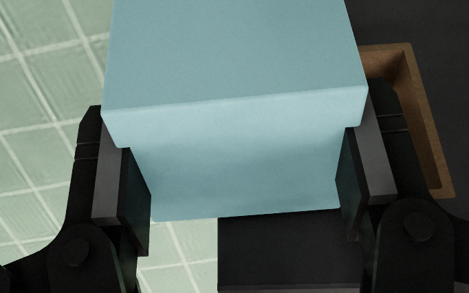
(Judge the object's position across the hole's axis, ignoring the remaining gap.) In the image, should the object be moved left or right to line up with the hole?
Right
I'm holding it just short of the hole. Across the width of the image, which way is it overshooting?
To the left.
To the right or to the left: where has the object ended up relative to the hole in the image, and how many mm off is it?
To the left, 28 mm
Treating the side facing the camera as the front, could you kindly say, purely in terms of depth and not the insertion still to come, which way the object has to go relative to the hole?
Toward the back
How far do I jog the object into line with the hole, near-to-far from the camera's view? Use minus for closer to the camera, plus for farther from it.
+12 mm
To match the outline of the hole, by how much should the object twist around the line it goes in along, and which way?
Clockwise, 3°.
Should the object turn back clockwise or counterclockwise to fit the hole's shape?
clockwise
